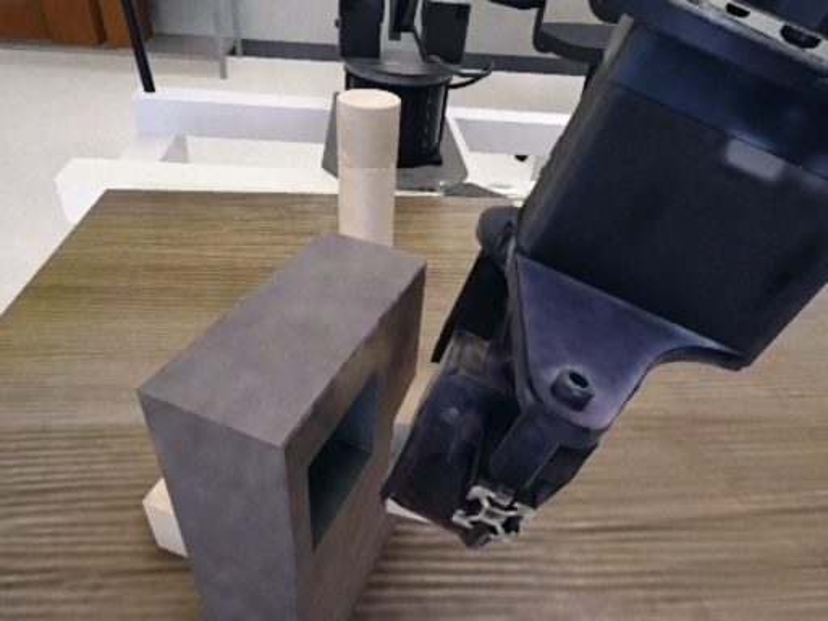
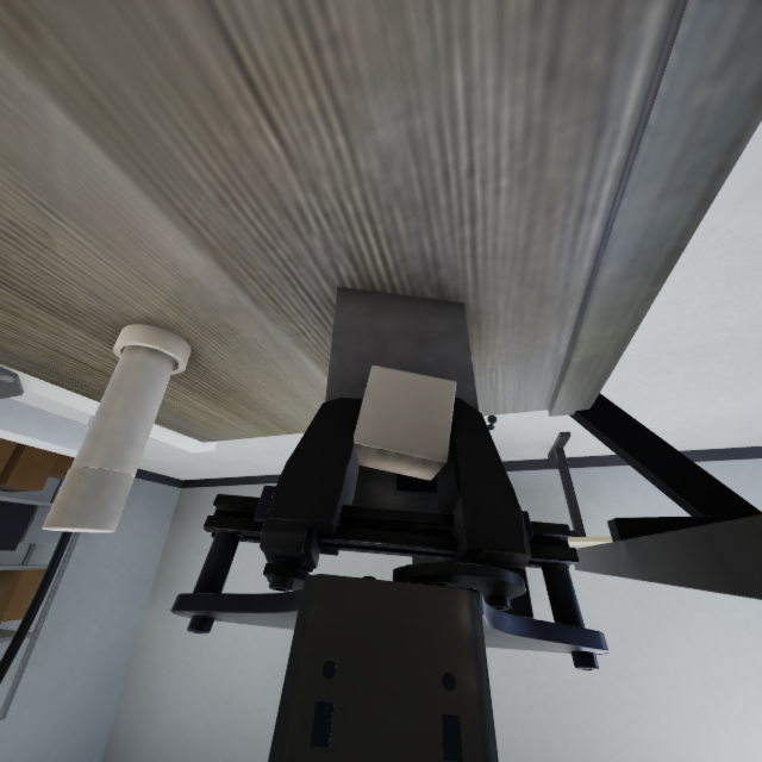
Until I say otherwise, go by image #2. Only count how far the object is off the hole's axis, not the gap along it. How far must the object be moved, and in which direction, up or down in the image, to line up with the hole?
3.5 mm down
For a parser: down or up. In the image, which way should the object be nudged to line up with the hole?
down
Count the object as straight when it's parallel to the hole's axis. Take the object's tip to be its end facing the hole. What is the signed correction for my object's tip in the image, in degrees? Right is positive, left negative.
-7°
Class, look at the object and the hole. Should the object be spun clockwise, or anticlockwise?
anticlockwise
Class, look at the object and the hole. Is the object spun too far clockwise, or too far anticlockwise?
clockwise
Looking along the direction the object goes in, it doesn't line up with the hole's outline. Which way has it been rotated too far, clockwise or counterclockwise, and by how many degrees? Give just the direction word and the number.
clockwise 11
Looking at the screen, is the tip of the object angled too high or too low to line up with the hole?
Too high
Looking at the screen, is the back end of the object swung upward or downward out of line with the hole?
downward
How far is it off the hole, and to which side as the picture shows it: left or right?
16.5 mm to the left
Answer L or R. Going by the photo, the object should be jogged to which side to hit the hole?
R
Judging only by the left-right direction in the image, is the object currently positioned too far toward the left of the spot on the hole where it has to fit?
Yes
